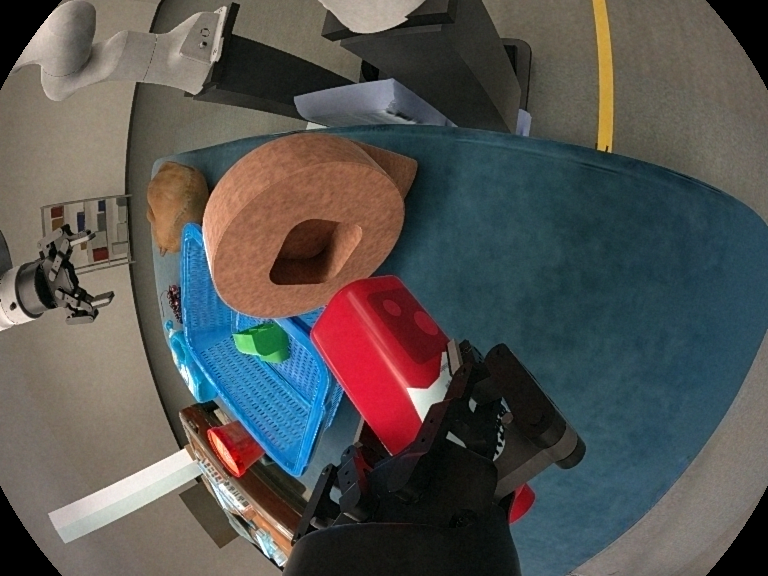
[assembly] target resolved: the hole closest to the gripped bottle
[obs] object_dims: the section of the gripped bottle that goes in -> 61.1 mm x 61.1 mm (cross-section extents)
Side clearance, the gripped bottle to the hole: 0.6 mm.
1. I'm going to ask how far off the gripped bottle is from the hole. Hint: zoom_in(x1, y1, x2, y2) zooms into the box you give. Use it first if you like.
zoom_in(180, 106, 650, 576)
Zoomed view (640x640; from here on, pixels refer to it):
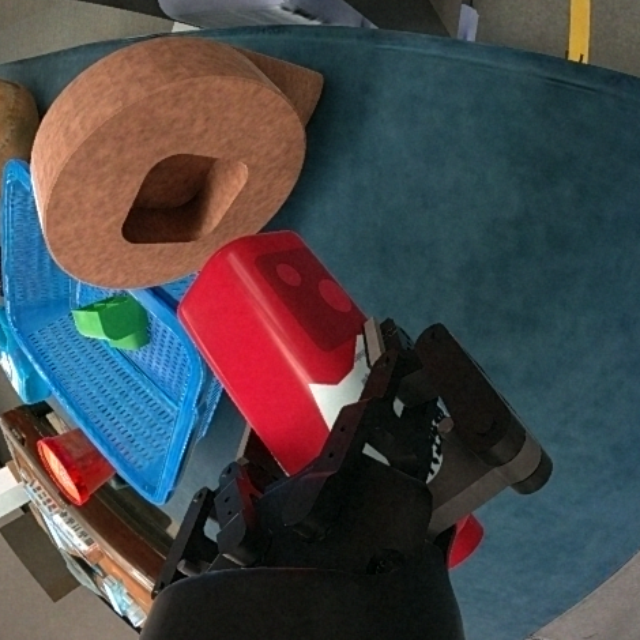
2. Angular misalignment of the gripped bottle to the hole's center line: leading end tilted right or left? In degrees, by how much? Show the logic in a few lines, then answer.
Leading end at (234,271)
50 mm back along its center line: (294,350)
If it were straight, that would be at (286,354)
The difference has a component of 9.1 px right
At about 2.15 px/mm, that's 9.1 / 2.15 = 4.2 mm
Its back end leans asin(4.2 / 50) = 5° that way, so its leading end points left
Answer: left, 5°
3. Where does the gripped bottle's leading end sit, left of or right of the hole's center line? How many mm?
right, 4.4 mm
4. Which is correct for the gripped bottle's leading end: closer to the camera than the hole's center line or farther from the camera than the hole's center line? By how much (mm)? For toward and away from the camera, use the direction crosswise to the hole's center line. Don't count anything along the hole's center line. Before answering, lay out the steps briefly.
Leading end at (234,271), hole at (185,203)
Gap along the axis ≈ 41.4 mm
Pushed straight in, it lands at (200,212)
Its miss has a component of 15.3 px farther from the camera
Scale that way ≈ 1.09 px/mm
Offset = 15.3 / 1.09 = 14.0 mm
Answer: farther, 14.0 mm
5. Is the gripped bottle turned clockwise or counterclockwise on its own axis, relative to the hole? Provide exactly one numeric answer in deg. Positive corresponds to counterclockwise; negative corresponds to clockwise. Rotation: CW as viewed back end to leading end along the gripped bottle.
0
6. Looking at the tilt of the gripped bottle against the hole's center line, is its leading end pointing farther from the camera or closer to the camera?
closer
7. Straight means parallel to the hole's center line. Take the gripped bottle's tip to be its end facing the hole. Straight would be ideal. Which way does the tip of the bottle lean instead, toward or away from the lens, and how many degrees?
Toward the lens, 4°
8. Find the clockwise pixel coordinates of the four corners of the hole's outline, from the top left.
(158,149), (258,164), (205,241), (113,245)
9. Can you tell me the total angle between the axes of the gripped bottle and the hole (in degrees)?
6°
